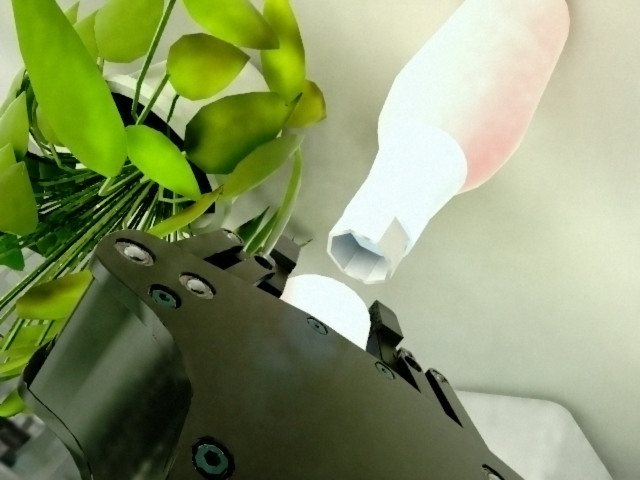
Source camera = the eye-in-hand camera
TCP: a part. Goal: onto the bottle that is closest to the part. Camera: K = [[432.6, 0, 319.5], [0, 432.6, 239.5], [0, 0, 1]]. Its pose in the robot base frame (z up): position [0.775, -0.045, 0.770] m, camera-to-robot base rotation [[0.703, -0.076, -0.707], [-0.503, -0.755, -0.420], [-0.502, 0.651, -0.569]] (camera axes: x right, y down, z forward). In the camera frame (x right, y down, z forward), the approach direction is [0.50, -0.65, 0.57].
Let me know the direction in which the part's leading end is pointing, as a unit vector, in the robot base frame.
[-0.38, -0.08, -0.92]

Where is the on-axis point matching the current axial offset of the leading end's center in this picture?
(319, 317)

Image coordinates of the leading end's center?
(318, 317)

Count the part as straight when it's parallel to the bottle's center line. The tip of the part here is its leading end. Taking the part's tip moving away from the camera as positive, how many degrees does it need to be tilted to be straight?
-20.7°

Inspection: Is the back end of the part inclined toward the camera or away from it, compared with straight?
The back end is inclined 20.7° toward the camera.

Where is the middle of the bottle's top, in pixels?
(358, 258)

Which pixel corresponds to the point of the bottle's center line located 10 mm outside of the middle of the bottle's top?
(344, 280)

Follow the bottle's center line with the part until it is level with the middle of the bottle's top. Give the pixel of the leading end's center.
(358, 258)

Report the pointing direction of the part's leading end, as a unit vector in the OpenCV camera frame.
[0.24, -0.51, 0.83]

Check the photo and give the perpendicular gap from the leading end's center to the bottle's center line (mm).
0.1 mm
